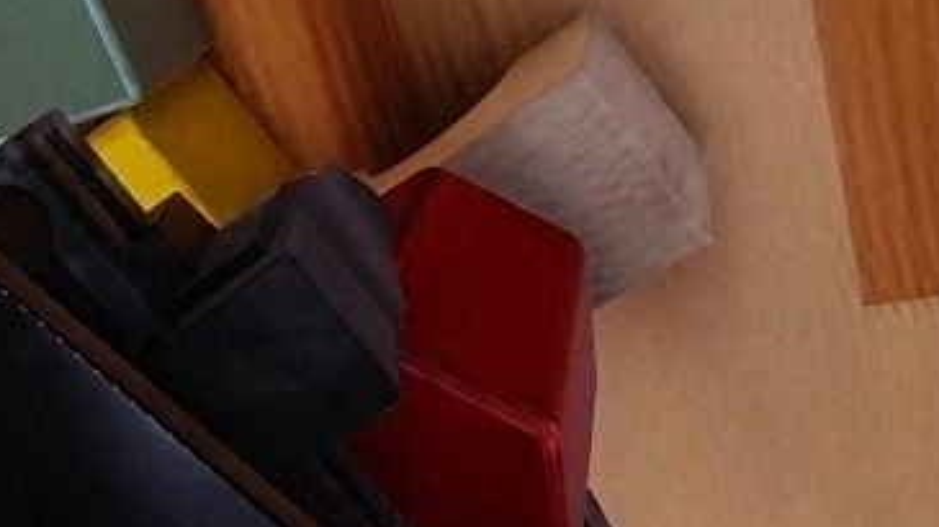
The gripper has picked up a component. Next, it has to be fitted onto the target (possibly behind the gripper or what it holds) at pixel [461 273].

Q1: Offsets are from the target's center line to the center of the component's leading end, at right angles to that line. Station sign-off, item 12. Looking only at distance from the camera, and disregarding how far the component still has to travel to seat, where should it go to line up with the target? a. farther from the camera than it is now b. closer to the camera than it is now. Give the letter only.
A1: b
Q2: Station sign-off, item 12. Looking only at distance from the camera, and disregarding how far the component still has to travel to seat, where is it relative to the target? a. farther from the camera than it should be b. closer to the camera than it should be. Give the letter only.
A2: a
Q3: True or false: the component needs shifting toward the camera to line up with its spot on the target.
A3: True
